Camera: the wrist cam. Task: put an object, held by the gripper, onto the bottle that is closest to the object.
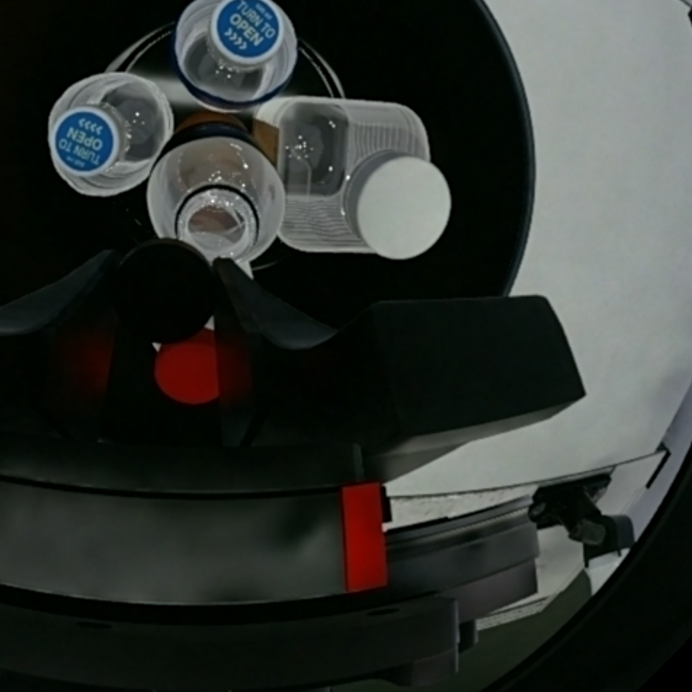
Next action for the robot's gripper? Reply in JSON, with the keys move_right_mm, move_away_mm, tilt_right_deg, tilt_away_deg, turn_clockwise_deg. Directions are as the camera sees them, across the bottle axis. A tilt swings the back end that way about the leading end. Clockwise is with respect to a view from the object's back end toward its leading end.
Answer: {"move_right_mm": 14.0, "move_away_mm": -11.9, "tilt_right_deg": -3, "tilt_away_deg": 9, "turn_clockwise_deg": 0}
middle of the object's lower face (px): x=165, y=286
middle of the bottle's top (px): x=216, y=235
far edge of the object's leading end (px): x=159, y=332
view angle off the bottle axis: 16.3°
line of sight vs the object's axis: 14.5°
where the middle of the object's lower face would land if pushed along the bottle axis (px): x=171, y=263
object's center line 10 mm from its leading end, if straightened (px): x=161, y=299
